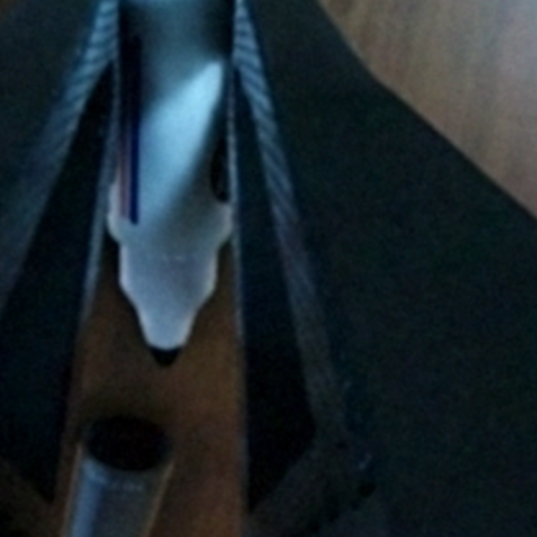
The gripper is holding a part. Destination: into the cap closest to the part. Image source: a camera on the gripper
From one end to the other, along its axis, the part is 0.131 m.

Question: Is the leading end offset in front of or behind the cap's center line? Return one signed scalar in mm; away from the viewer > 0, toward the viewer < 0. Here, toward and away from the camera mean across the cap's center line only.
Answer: -3
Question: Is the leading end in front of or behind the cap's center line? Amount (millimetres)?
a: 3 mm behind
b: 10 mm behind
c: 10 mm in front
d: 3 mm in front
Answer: d
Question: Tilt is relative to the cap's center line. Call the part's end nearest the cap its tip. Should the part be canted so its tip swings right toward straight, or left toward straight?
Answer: Left
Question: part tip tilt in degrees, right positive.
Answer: 8
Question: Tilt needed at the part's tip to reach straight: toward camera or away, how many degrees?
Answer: Toward, 7°
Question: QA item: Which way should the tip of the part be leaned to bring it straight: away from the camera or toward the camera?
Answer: The tip should be leaned 7° toward the camera.
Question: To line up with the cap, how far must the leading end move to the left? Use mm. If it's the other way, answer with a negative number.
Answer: 2
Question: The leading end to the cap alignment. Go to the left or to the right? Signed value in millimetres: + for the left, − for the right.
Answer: 2
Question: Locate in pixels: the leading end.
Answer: [165, 365]
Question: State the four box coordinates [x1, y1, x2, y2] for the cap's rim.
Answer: [86, 417, 170, 470]
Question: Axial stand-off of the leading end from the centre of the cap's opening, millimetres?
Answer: 22 mm
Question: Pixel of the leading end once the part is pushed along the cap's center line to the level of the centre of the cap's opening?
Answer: [140, 457]
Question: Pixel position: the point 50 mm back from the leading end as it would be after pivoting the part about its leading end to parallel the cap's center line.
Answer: [233, 68]
